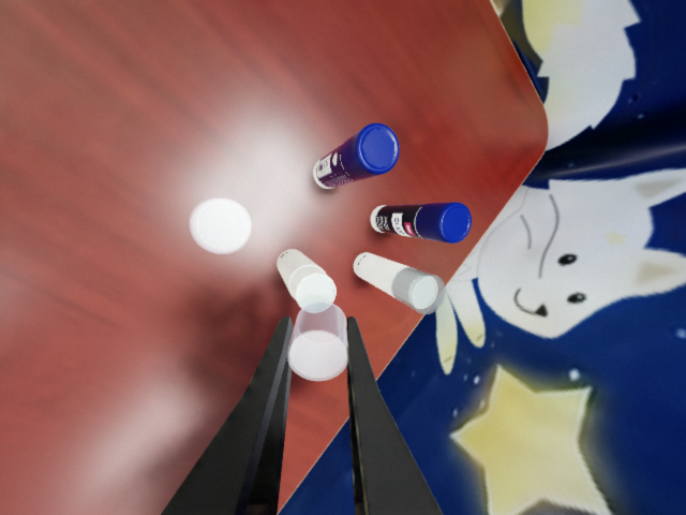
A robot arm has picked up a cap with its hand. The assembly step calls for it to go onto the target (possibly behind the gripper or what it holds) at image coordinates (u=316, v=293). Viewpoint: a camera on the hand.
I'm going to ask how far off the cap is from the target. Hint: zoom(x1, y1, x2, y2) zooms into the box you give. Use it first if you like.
zoom(240, 240, 400, 400)
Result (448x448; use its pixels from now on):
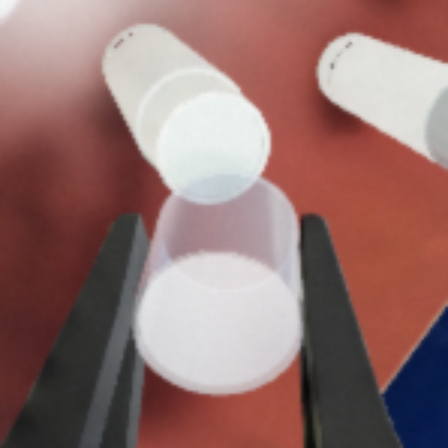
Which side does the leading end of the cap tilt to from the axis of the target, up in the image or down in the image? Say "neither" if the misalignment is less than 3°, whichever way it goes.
Up
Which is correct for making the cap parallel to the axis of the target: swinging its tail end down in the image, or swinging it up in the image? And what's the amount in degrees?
Up, 7°
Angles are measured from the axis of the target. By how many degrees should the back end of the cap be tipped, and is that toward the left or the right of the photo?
18°, toward the right.
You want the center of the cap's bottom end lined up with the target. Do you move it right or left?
Right
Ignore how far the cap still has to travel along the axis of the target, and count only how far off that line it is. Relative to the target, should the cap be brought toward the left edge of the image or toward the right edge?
It should be brought toward the right edge.
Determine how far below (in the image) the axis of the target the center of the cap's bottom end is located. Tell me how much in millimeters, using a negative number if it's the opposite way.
11.1
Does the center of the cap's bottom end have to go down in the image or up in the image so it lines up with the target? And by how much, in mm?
Up, 11.1 mm
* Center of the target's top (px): (214, 149)
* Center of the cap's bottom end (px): (228, 233)
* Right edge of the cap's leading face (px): (299, 235)
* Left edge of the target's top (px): (155, 155)
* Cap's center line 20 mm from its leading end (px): (220, 306)
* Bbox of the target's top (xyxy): [156, 93, 269, 204]
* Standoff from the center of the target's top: 13.8 mm
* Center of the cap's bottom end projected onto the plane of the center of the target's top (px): (209, 204)
